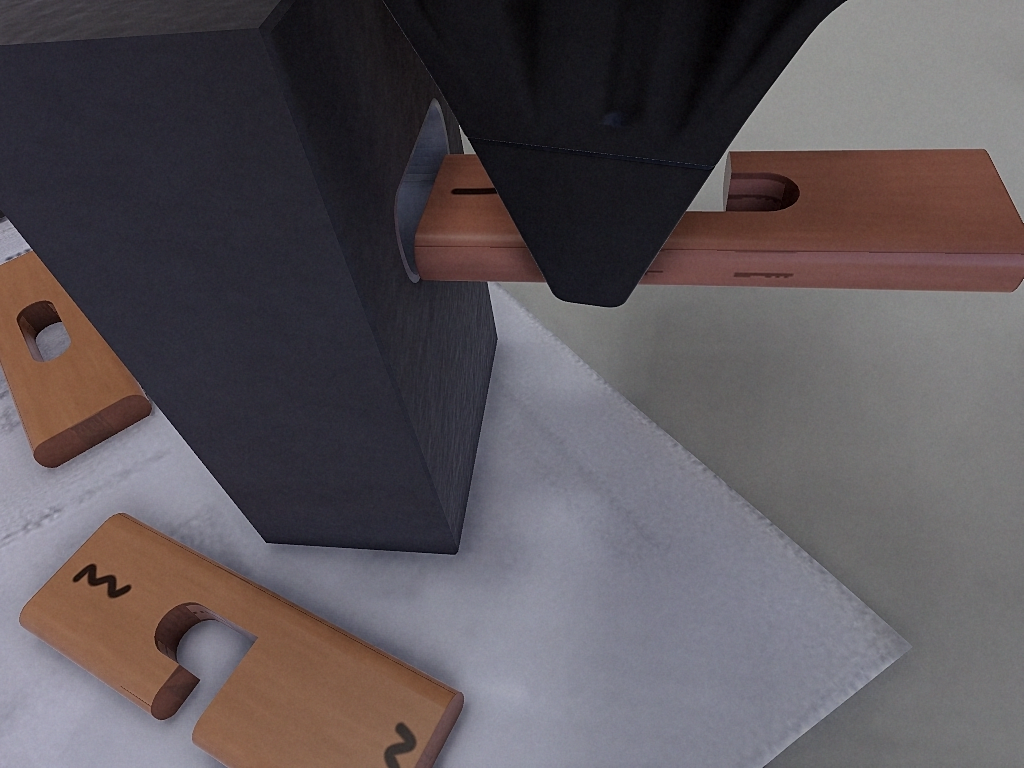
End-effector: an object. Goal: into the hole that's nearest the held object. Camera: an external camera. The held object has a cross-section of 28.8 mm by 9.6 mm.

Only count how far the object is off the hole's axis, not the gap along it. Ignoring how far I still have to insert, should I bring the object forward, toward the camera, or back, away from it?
I should bring it forward.

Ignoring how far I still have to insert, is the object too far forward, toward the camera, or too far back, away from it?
It's too far back.

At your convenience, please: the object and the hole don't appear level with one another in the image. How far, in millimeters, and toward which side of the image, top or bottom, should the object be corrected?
Toward the top, 5 mm
